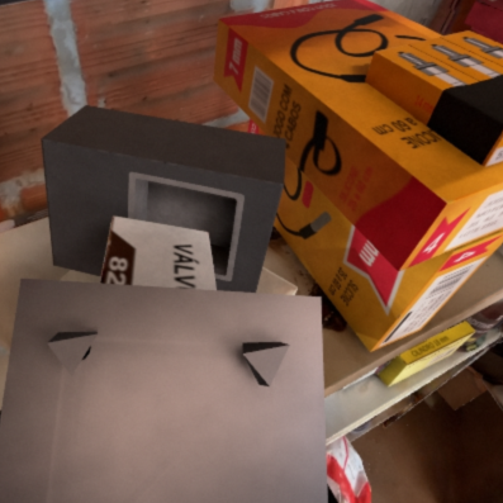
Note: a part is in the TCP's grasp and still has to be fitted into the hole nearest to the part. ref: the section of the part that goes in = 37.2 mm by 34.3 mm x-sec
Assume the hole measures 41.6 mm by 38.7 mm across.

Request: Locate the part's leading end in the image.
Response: [155, 259]

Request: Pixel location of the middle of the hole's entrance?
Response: [182, 229]

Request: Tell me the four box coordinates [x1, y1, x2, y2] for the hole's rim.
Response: [132, 178, 241, 276]

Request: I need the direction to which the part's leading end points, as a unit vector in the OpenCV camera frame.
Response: [-0.01, -0.53, 0.85]

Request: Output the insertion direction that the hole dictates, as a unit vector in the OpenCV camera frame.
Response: [0.24, -0.51, 0.83]

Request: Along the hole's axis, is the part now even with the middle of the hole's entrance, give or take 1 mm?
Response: no

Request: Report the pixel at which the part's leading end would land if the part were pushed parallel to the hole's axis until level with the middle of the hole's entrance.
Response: [165, 235]

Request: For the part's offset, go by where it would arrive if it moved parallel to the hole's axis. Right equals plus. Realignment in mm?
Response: 5.4 mm

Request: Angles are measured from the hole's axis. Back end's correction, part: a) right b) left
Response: b

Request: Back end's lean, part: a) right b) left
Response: a

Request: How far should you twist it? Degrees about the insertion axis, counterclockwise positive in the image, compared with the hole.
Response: +7

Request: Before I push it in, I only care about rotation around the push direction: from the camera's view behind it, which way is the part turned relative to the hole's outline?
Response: Clockwise

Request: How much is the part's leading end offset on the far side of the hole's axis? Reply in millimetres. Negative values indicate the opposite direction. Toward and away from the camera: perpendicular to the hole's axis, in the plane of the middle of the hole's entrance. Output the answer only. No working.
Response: 6.3
